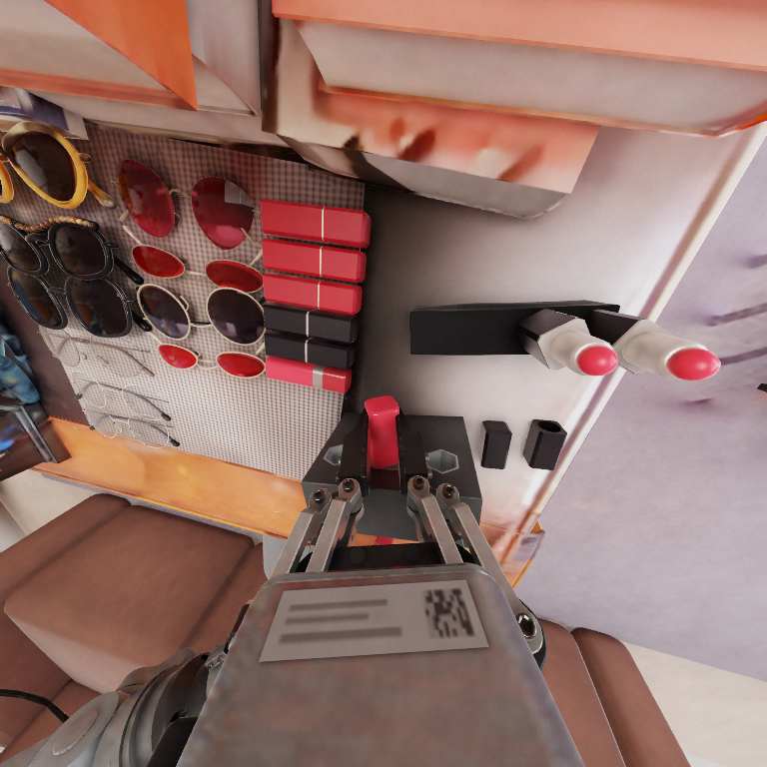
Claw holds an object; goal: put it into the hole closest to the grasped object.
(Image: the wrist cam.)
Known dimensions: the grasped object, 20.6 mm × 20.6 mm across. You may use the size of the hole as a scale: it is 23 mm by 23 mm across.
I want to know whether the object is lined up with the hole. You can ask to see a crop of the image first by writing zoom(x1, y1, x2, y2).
zoom(320, 360, 450, 490)
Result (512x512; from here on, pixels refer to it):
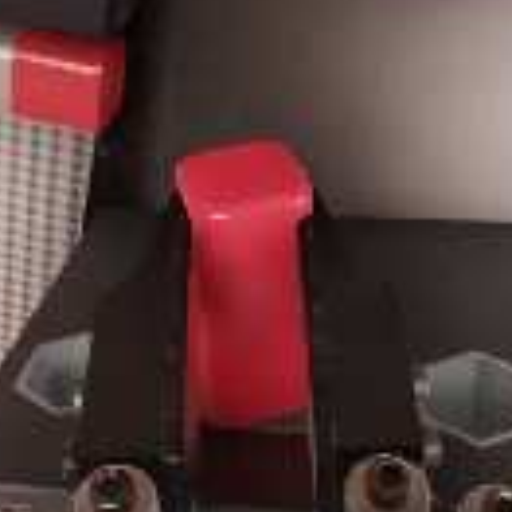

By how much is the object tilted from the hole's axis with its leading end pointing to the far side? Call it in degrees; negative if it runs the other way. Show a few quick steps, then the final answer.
If it were straight, the object would be seen about 50° from end-on
It's seen about 46° from end-on
Its rear end leans 50 - 46 = 4° to the near side, so its leading end points to the far side
So: 4

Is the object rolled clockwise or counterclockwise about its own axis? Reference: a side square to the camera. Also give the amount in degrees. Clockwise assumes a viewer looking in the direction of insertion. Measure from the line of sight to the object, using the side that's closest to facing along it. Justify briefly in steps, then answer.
Across its leading end, its midline runs from (202, 390) to (306, 366)
Square to the camera, that would run from (201, 381) to (309, 374)
So it's rolled about 13° counterclockwise
So: counterclockwise, 13 degrees

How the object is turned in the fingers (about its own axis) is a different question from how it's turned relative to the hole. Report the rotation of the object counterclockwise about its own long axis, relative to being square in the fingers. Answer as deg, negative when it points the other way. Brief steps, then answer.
Across its leading end, its midline runs from (202, 390) to (306, 366)
Square in the fingers, that would run from (201, 380) to (309, 375)
So it's rolled about 14° counterclockwise
So: 14

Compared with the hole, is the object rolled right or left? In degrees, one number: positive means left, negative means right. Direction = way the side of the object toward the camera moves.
-25

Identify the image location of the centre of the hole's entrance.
(270, 381)

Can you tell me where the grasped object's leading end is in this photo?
(255, 378)

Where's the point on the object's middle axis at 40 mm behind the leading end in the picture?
(244, 202)

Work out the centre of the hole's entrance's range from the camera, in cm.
18.9 cm

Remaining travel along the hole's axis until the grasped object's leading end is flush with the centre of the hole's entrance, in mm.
1.1 mm

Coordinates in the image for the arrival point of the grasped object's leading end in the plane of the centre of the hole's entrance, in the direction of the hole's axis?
(255, 383)

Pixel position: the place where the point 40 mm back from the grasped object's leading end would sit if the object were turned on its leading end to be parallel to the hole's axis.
(240, 193)

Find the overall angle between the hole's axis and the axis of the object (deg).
4 degrees
